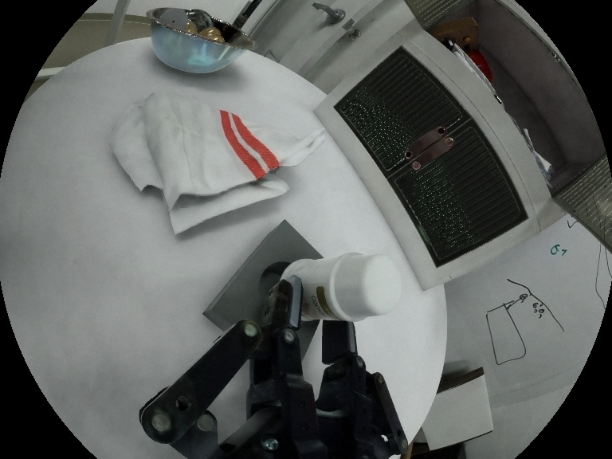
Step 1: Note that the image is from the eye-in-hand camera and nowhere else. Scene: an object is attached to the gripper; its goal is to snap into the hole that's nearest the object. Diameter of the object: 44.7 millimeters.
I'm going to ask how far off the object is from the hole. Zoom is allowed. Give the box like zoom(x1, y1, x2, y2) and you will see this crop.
zoom(230, 120, 460, 350)
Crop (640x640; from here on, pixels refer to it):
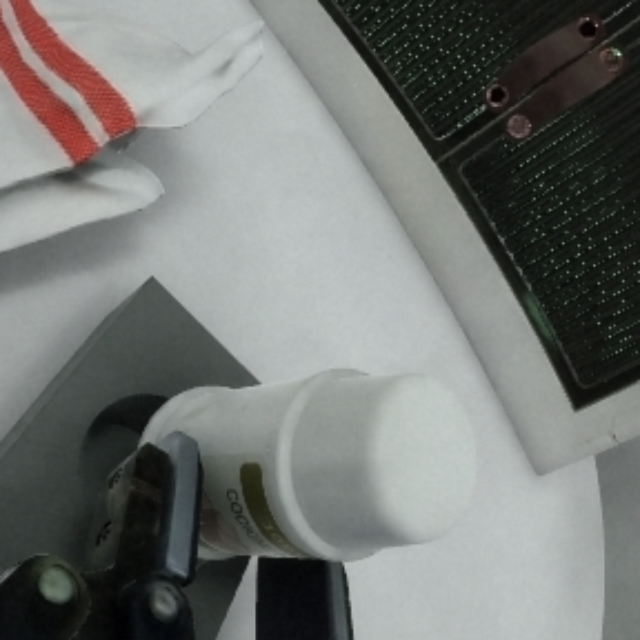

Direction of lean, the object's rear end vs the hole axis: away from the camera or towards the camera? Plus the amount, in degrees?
Towards, 11°

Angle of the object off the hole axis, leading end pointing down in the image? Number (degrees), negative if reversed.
-10

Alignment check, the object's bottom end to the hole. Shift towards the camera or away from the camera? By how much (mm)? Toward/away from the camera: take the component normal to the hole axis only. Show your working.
Leading end at (212, 472), hole at (163, 481)
Gap along the axis ≈ 9.9 mm
Pushed straight in, it lands at (189, 482)
Its miss has a component of 23.6 px away from the camera
Scale that way ≈ 2.96 px/mm
Offset = 23.6 / 2.96 = 8.0 mm
Final answer: Towards, 8.0 mm
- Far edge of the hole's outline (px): (226, 455)
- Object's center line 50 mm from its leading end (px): (352, 461)
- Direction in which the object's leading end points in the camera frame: [-0.53, 0.27, 0.81]
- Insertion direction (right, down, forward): [-0.61, 0.45, 0.65]
